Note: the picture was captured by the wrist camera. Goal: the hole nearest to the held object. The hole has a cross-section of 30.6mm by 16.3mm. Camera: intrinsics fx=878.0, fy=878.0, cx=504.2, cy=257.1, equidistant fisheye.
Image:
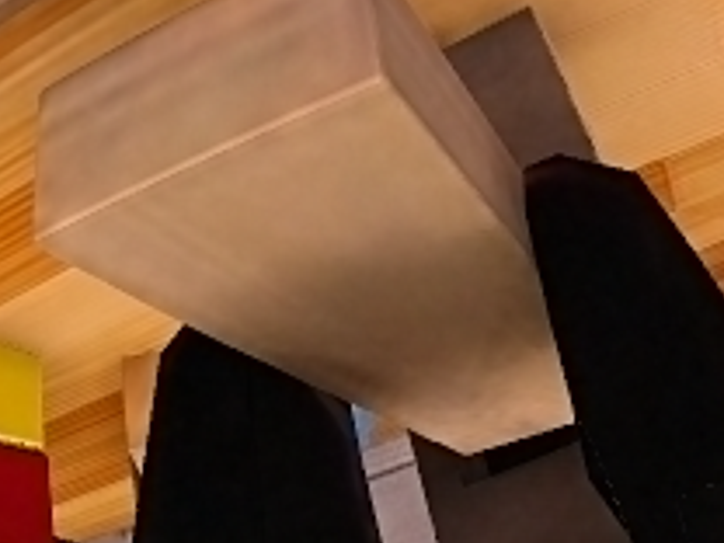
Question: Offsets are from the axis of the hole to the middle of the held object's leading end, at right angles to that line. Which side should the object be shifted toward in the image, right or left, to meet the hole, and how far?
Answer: Left, 1.7 mm
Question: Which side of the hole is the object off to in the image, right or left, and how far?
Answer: Right, 1.7 mm
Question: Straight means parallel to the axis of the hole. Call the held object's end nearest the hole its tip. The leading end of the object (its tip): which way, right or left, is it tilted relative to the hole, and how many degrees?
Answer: Left, 4°
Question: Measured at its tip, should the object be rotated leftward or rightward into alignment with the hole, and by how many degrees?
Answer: Rightward, 4°
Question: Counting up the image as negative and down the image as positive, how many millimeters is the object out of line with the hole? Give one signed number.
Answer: -2.4 mm
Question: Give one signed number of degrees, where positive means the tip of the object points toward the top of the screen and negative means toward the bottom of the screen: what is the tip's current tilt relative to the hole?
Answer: 4
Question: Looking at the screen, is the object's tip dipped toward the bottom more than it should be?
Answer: No
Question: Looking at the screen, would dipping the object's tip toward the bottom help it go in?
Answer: Yes
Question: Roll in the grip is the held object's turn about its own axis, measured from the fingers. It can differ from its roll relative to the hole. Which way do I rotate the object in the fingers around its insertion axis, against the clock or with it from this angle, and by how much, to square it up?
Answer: Against the clock, 3°
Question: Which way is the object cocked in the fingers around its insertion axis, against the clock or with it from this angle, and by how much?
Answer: With the clock, 3°
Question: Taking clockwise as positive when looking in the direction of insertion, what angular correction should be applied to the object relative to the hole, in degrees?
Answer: -5°
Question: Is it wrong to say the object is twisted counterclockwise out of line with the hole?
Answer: Yes
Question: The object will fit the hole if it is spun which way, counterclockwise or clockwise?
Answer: counterclockwise
